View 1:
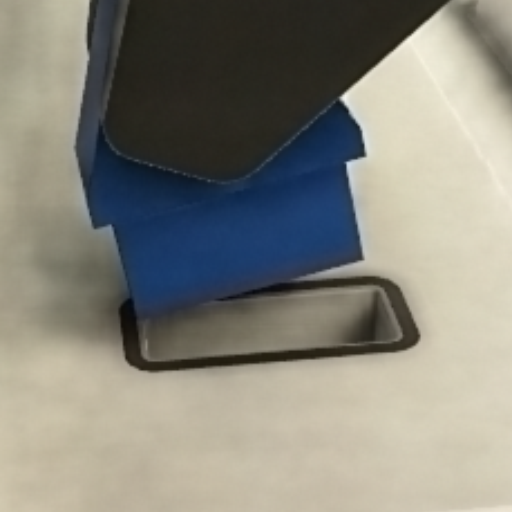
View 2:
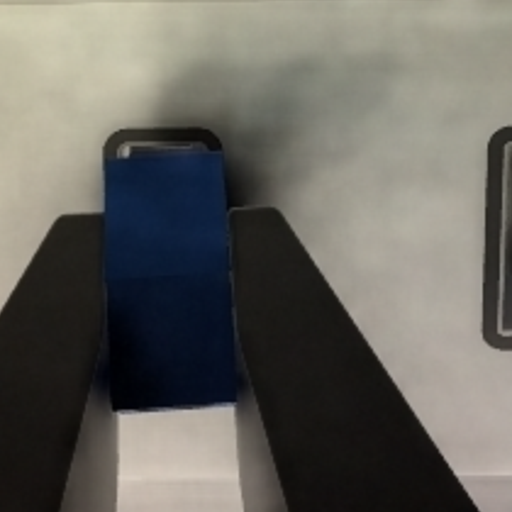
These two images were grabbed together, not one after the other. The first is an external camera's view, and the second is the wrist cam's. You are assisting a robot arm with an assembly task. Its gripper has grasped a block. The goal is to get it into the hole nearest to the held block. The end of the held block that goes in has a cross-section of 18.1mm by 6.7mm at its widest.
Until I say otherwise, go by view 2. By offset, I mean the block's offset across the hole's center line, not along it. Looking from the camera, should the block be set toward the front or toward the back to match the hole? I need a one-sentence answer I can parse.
It should be set toward the back.
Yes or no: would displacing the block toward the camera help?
No
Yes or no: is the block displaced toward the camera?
Yes
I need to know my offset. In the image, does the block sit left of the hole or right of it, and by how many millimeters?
Right of it, 1 mm
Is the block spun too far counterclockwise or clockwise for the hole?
Counterclockwise
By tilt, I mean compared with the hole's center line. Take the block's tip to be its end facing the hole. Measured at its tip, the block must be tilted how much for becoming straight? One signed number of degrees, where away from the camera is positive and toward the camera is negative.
-10.6°
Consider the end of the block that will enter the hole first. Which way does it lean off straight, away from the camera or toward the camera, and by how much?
Away from the camera, 10.6°
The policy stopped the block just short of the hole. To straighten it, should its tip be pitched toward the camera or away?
Its tip should be pitched toward the camera.
